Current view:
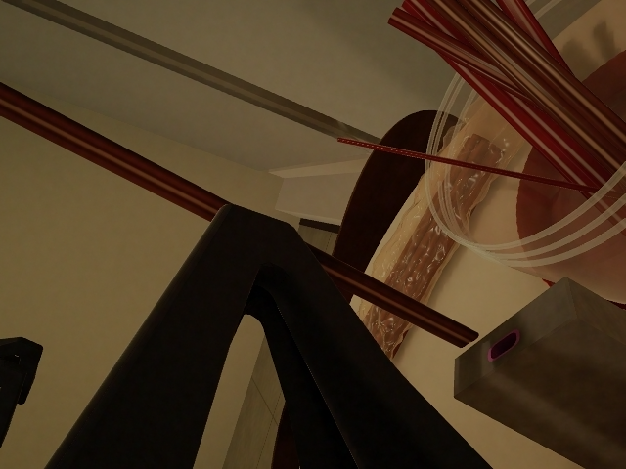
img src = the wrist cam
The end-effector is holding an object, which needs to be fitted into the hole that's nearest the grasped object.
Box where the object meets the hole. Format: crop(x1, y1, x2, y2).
crop(330, 240, 540, 450)
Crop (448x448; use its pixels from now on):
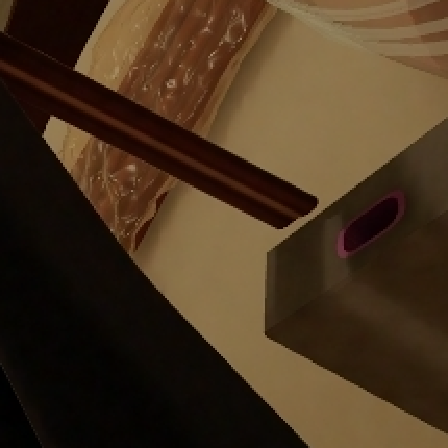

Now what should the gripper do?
Tilt the object's rear end 11 degrees away from the camera, pivoting on its leading end. Move the object 2.6 mm up in the image and 6.6 mm towards the camera. Then slide it straight in.
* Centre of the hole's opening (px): (369, 224)
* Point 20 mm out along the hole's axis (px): (195, 127)
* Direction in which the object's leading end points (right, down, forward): [0.85, 0.45, 0.27]
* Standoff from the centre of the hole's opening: 3.7 mm
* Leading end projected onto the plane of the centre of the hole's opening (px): (326, 230)
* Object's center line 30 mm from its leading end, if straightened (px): (46, 75)
